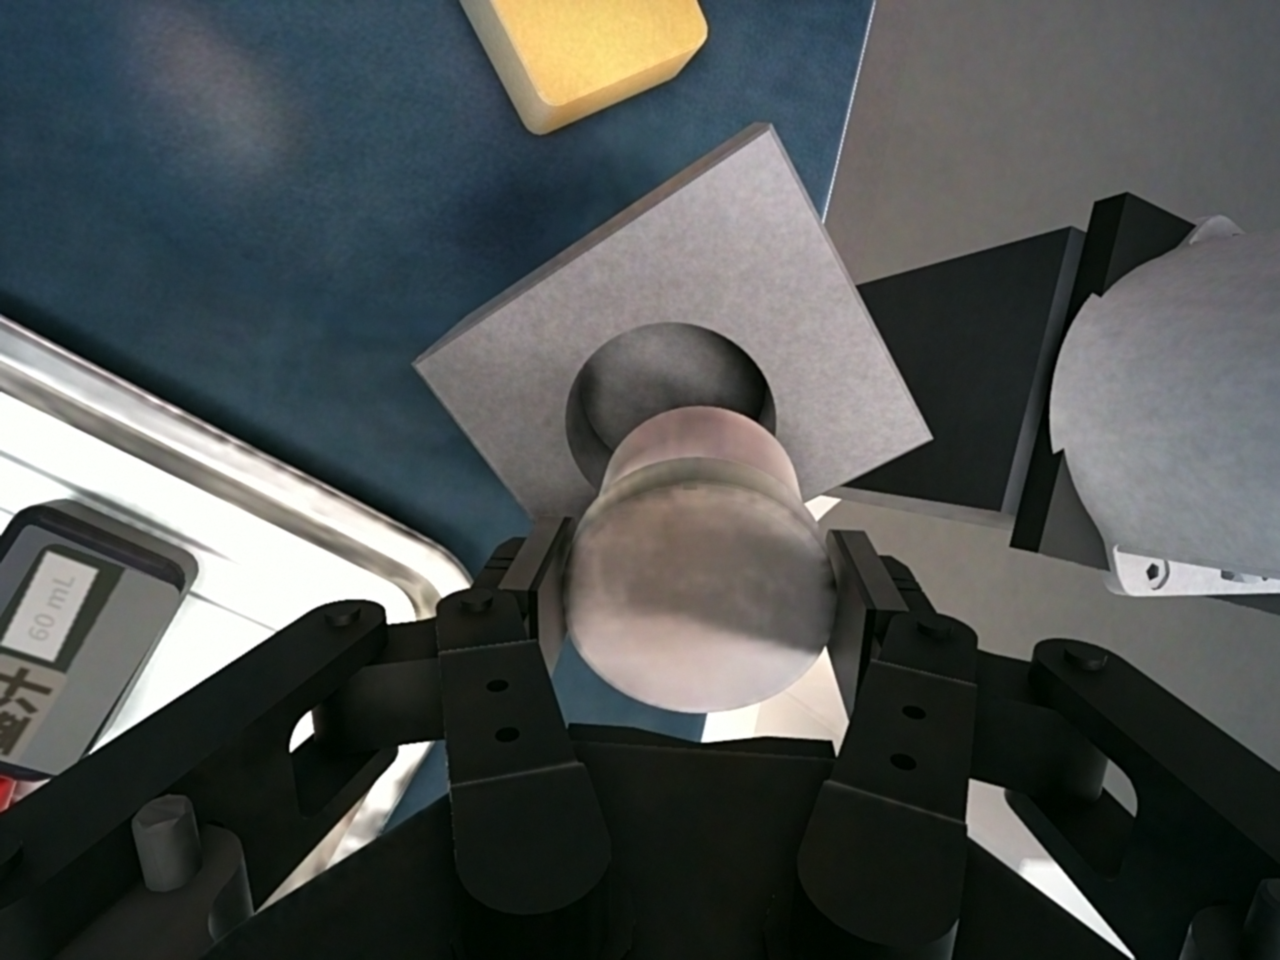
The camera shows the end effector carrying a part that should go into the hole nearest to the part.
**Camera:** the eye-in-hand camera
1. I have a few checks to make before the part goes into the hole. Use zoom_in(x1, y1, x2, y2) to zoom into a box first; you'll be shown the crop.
zoom_in(470, 200, 930, 660)
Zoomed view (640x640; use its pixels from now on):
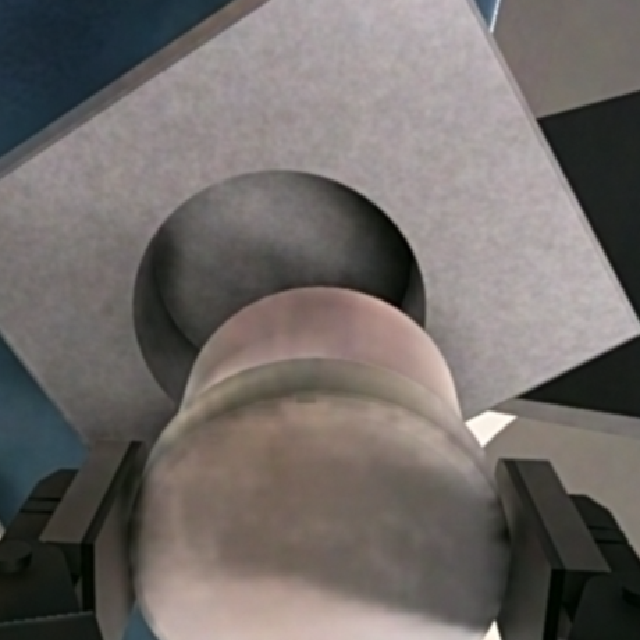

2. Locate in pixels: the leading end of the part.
[319, 408]

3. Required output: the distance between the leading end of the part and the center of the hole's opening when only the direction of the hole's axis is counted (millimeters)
9.1

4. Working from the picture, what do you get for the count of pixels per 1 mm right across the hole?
5.5

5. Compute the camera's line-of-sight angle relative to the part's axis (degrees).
26

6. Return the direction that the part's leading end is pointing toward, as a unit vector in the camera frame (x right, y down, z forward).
[0.08, -0.43, 0.90]

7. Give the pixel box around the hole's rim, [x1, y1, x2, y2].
[133, 170, 426, 444]

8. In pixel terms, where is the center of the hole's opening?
[278, 315]

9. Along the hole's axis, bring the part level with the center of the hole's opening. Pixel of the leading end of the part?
[319, 386]

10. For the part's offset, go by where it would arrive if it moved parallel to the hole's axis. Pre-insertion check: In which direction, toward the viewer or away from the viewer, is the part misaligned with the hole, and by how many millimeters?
Away from the viewer, 13.9 mm

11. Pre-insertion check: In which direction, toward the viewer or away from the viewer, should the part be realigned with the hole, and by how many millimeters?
Toward the viewer, 13.9 mm

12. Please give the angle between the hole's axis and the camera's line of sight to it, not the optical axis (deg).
22

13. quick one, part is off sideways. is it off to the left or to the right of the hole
to the right

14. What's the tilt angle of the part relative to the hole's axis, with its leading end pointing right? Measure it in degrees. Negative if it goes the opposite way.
+1

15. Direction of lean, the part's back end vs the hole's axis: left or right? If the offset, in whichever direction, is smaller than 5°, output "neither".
neither

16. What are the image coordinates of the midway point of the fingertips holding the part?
[317, 519]

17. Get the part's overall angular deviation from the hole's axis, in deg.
1

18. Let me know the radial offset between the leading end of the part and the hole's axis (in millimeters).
16.0
